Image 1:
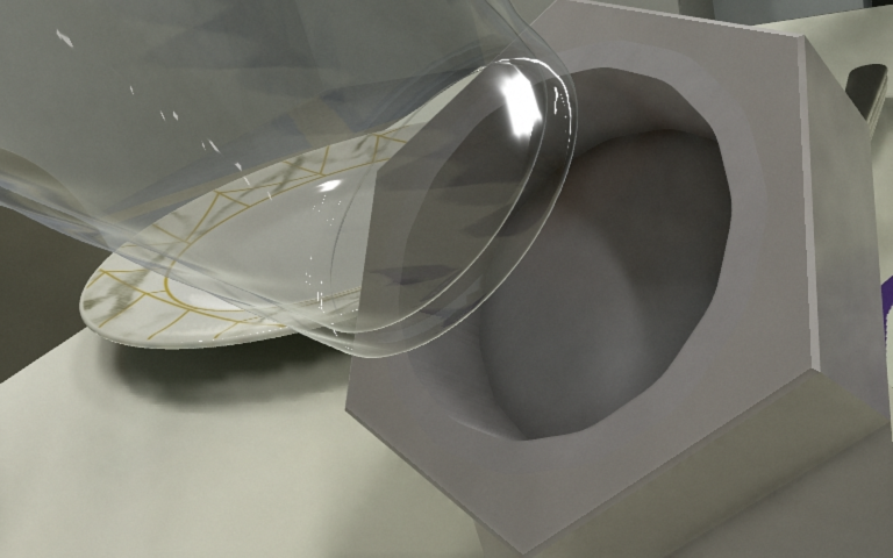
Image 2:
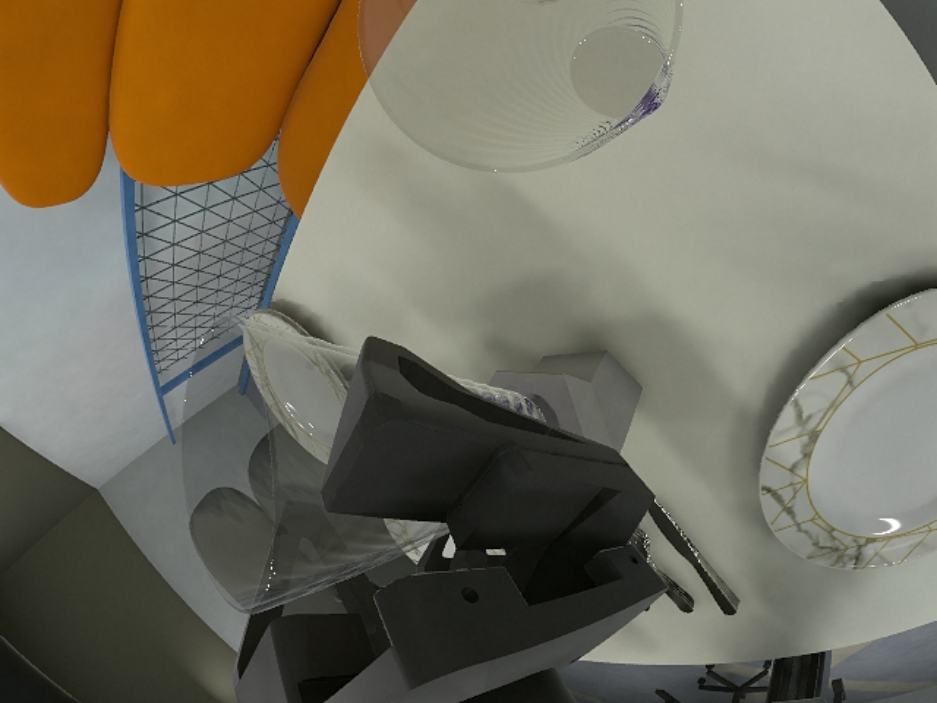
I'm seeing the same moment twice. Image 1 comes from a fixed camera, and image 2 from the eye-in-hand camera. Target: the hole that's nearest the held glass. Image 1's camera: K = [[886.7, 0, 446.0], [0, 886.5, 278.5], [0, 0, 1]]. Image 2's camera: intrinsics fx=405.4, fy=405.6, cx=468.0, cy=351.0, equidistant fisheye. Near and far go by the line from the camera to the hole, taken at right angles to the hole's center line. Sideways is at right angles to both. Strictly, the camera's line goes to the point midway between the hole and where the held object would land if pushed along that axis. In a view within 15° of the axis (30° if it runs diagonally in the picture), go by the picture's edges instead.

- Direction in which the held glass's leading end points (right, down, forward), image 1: [0.69, 0.46, 0.56]
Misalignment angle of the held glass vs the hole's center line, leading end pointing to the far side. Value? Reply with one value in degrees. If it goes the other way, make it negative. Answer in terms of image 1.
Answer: -10.7
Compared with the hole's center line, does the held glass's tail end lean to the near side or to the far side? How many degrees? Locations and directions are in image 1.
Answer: Far side, 10.7°
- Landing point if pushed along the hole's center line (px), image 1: [508, 238]
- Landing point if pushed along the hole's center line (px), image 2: [525, 446]
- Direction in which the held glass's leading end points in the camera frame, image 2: [0.60, 0.12, 0.79]
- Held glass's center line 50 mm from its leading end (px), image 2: [442, 451]
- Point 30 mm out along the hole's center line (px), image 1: [425, 174]
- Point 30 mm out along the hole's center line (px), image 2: [478, 442]
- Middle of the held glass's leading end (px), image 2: [503, 443]
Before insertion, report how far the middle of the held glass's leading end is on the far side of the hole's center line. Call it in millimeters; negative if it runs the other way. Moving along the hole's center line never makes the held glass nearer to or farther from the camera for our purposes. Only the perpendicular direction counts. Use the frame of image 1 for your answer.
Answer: 7.7
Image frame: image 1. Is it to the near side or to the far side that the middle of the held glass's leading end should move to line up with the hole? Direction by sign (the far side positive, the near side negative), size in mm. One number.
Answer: -7.7
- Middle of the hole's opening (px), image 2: [514, 446]
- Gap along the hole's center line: 19.1 mm
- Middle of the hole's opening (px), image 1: [542, 245]
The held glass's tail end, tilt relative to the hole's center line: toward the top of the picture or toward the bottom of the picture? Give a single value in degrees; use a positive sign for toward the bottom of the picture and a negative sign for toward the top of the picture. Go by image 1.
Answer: -5.3
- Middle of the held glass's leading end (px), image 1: [437, 197]
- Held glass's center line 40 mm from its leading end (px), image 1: [231, 44]
